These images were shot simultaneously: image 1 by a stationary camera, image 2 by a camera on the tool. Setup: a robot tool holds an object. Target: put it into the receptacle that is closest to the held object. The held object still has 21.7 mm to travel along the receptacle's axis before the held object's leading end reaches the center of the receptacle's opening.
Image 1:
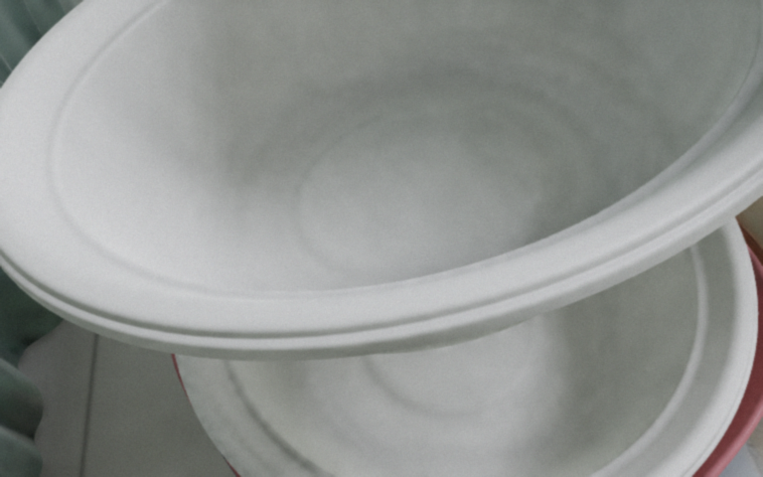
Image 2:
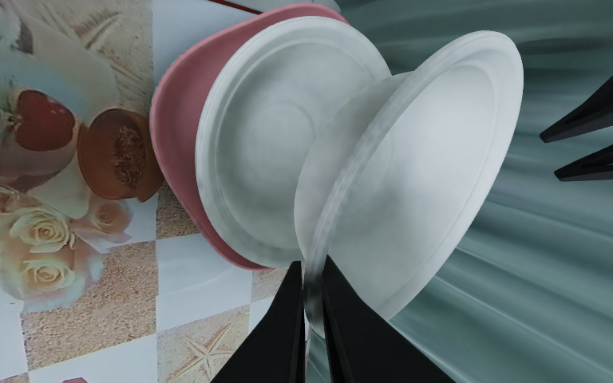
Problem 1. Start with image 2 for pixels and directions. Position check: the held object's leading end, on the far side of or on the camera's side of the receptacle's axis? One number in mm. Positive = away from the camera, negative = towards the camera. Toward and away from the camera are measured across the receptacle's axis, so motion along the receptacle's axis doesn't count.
5.9
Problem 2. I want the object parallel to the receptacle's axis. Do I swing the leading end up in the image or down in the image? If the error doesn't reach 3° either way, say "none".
down
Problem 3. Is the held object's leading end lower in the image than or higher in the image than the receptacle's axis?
lower
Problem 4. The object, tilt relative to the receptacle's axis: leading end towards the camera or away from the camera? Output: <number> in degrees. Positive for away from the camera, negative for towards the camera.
-9
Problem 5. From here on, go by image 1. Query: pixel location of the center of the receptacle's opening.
[448, 246]
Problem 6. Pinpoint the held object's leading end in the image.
[420, 184]
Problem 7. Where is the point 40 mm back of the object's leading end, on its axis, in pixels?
[377, 12]
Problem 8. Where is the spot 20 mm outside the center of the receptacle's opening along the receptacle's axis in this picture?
[448, 195]
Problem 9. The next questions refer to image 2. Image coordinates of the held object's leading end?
[356, 170]
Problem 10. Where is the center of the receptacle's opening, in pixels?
[322, 156]
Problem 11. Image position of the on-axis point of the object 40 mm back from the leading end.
[425, 207]
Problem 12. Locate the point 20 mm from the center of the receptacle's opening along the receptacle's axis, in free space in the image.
[347, 164]
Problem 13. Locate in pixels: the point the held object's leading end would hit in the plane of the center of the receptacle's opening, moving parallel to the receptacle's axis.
[329, 161]
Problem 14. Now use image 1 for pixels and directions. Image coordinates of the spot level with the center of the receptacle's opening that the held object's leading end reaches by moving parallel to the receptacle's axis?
[424, 240]
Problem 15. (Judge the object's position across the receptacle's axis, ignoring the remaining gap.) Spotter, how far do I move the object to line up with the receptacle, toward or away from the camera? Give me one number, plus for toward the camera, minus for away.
+1.8 mm
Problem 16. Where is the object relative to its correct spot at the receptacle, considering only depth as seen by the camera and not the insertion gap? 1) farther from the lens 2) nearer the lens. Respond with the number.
1
